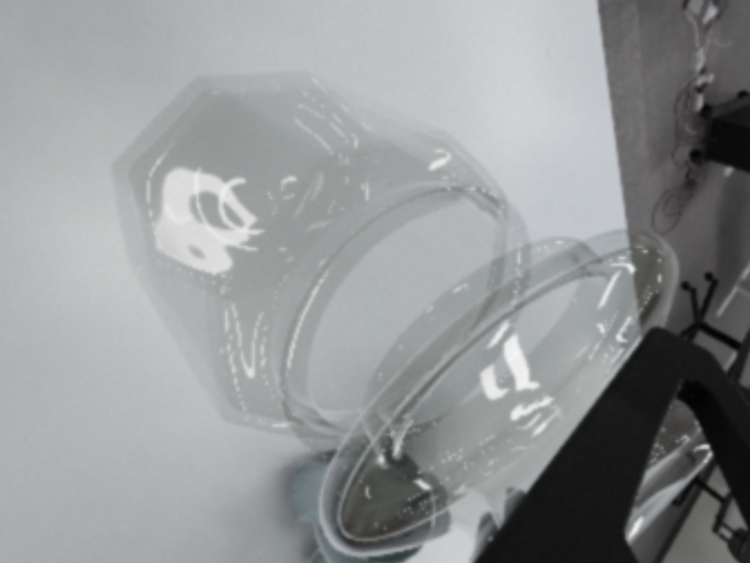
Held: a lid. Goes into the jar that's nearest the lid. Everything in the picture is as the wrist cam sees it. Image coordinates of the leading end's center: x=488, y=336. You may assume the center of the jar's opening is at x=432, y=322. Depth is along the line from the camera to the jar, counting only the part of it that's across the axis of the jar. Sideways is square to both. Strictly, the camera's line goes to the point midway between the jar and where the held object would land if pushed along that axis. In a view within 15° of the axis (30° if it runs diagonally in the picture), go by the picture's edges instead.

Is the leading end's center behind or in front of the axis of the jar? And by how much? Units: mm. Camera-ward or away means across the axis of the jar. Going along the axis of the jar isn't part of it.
in front, 24.0 mm
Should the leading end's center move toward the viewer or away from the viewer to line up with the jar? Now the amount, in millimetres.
away, 24.0 mm
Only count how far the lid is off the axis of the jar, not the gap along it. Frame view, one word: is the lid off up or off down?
up
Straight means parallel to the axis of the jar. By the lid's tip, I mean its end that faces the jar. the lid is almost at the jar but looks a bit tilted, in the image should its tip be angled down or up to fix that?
its tip should be angled down.
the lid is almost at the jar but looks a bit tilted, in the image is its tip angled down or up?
its tip is angled up.
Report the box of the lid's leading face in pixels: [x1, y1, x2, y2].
[358, 234, 589, 433]
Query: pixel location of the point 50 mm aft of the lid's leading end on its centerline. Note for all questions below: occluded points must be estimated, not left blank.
x=623, y=520
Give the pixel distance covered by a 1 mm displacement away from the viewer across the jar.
1.9
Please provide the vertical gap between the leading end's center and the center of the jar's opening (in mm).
36.5 mm
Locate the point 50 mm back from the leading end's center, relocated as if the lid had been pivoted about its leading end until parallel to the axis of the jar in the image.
x=656, y=466
